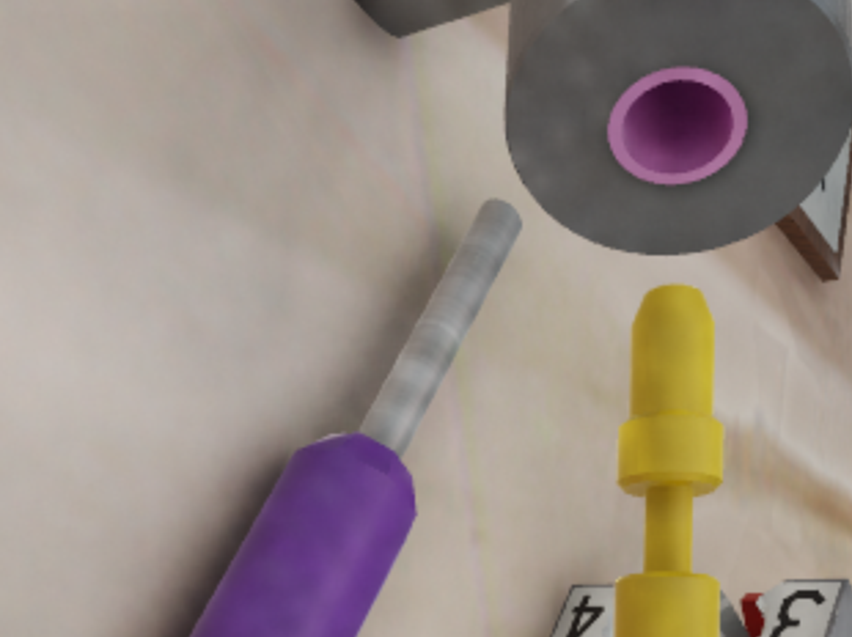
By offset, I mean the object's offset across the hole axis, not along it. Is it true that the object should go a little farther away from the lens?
Yes

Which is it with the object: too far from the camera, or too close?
Too close to the camera, 2 mm.

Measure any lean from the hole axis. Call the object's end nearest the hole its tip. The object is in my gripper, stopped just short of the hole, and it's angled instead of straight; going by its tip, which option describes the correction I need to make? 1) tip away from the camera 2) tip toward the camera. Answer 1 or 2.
1

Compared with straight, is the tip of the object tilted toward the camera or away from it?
The tip is tilted 20° toward the camera.
